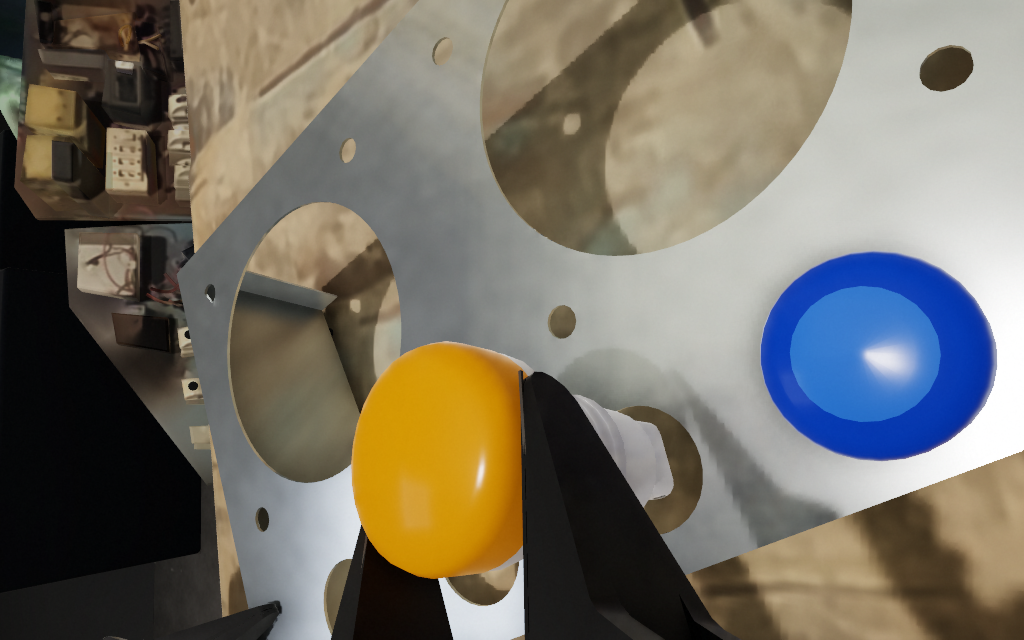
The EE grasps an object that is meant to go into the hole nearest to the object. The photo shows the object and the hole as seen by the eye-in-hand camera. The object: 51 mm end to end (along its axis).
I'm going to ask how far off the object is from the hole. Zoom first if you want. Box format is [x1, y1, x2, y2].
[310, 200, 750, 640]
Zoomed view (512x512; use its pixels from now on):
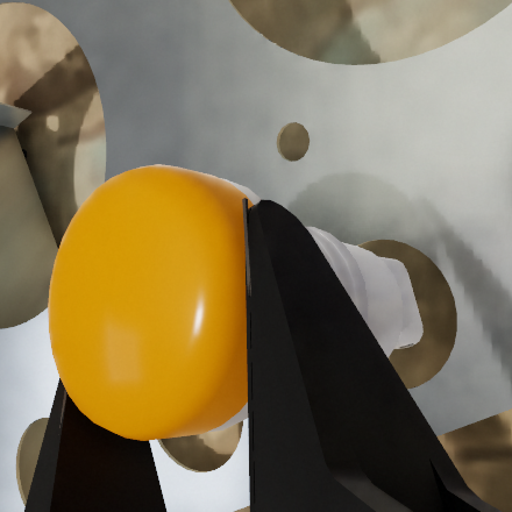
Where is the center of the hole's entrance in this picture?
(385, 314)
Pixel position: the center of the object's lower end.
(378, 312)
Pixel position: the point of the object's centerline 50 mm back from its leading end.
(113, 295)
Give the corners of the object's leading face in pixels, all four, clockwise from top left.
(330, 287), (408, 259), (431, 339), (348, 363)
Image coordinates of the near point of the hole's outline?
(454, 299)
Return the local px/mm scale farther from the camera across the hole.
6.2
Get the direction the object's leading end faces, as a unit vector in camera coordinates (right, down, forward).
[0.65, 0.19, 0.74]
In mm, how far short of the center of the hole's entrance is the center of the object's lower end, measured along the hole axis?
1.8 mm
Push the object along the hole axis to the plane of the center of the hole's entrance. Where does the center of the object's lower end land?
(384, 311)
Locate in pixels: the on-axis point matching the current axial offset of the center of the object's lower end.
(380, 315)
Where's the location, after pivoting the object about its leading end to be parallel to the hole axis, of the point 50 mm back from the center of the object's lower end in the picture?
(133, 364)
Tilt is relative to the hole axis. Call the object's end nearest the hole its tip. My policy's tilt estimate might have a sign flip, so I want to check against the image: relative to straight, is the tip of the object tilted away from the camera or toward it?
The tip is tilted toward the camera.
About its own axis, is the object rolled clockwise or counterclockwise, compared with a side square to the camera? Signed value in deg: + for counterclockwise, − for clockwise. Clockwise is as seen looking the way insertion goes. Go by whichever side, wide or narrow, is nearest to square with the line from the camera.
19
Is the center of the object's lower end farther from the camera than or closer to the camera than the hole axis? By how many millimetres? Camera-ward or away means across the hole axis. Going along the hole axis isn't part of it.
farther, 0.2 mm
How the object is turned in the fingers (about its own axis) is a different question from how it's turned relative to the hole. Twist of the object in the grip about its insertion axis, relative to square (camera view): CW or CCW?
CW
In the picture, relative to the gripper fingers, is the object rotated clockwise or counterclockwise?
It's rotated clockwise.
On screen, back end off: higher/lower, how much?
Higher, 8°
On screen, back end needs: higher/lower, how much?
Lower, 8°
